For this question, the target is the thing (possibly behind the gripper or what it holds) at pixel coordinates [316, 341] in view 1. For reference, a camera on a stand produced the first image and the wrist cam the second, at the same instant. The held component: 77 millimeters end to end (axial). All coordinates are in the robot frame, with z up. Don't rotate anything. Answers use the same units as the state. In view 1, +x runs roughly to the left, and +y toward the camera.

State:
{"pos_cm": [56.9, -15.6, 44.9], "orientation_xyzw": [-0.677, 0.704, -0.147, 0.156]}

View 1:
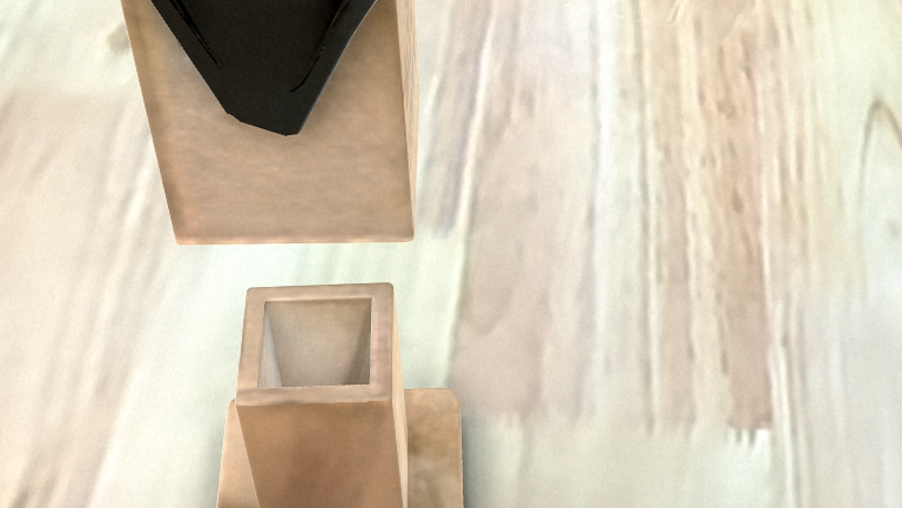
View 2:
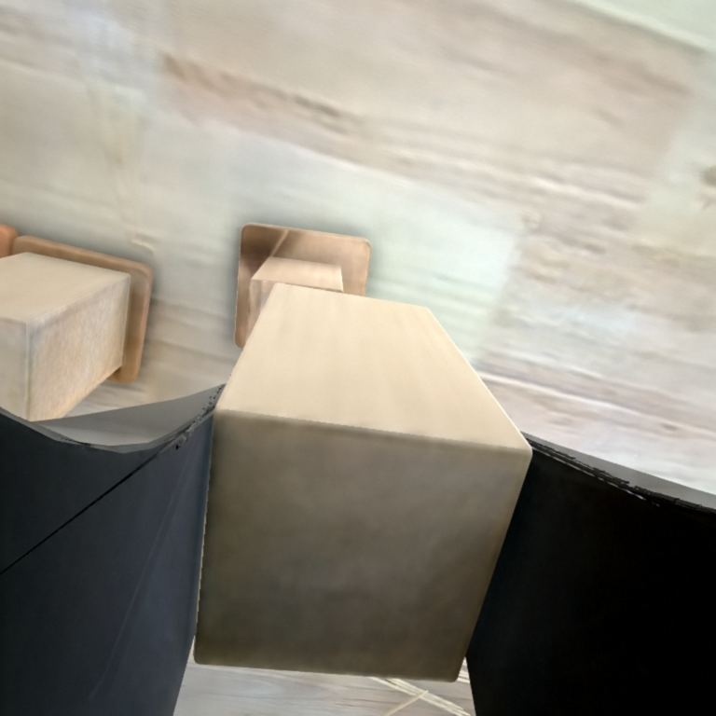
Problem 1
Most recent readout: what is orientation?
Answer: [-0.677, 0.704, -0.147, 0.156]
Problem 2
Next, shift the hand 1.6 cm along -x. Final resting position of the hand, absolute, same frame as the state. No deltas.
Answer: [55.3, -15.6, 44.9]
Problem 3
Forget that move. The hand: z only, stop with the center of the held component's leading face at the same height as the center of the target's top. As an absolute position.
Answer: [56.9, -15.6, 41.5]
